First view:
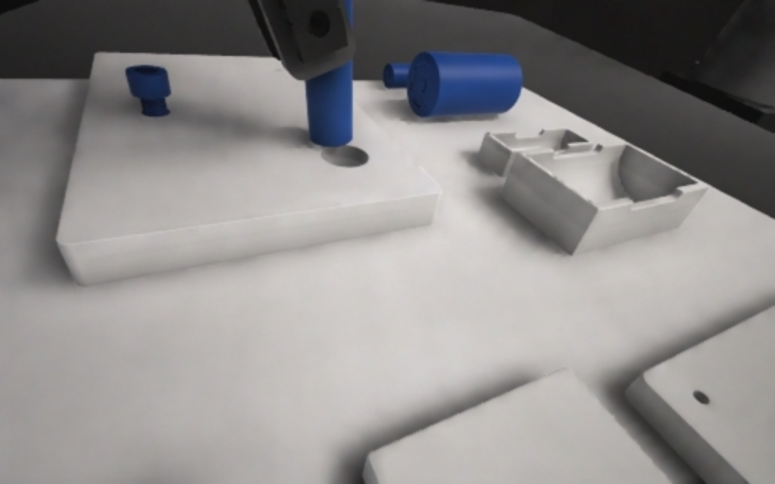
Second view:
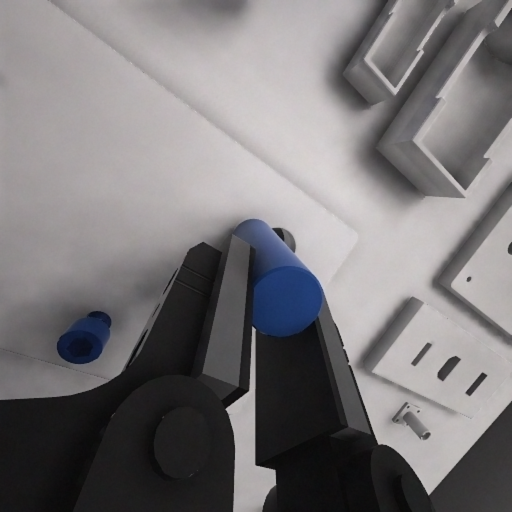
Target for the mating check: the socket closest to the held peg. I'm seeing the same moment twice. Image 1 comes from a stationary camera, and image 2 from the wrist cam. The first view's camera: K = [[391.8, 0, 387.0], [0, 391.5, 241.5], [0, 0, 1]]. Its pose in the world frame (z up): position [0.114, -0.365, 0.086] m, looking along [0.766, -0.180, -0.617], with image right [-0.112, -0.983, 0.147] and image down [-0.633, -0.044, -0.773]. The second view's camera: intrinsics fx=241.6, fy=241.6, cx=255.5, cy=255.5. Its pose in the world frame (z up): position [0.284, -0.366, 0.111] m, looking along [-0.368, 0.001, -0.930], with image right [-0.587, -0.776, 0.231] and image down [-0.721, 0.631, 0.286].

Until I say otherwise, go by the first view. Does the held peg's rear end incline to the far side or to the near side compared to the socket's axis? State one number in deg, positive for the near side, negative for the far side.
-0.9
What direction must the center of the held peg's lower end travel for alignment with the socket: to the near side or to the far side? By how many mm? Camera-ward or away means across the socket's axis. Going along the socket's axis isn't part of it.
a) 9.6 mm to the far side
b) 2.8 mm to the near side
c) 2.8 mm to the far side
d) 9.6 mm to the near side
d
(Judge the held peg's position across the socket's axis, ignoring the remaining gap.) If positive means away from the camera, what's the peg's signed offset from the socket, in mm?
+9.6 mm
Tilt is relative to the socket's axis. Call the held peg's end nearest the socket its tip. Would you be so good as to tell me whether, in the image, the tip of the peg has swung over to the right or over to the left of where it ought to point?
It has swung 5.5° over to the right.
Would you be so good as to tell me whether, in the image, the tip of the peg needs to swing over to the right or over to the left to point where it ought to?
It needs to swing 5.5° over to the left.
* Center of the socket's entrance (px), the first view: (344, 155)
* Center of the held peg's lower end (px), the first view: (331, 138)
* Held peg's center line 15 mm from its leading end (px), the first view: (329, 98)
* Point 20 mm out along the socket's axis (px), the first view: (349, 100)
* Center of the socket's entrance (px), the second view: (275, 248)
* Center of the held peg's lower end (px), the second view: (252, 239)
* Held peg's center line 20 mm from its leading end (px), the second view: (261, 256)
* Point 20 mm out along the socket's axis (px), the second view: (294, 264)
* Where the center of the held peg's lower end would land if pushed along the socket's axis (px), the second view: (252, 238)
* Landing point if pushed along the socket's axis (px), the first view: (330, 142)
